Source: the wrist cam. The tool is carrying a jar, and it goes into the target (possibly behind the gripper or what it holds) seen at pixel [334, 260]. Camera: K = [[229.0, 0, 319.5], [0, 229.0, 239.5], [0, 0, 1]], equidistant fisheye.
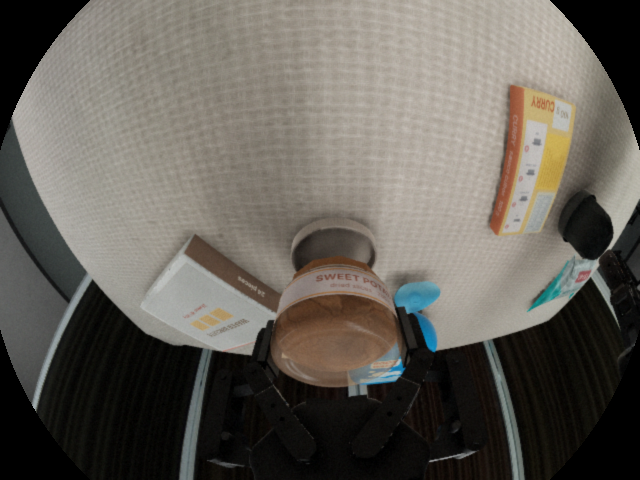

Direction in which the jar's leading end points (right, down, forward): [0.04, -0.47, 0.88]

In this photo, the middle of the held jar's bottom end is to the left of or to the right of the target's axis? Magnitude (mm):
0.4 mm left
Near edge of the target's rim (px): (333, 228)
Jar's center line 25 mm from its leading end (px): (335, 318)
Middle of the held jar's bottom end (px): (335, 295)

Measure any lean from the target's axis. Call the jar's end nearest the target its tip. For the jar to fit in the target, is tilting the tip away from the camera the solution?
No

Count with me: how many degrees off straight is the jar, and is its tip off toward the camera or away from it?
13.4 degrees, away from the camera.
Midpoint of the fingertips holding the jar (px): (336, 318)
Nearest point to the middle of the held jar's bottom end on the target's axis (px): (336, 298)
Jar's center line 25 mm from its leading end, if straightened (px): (336, 323)
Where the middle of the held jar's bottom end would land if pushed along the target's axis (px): (333, 258)

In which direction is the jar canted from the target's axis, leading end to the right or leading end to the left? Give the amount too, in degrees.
0.5° right
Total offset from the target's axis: 3.3 mm
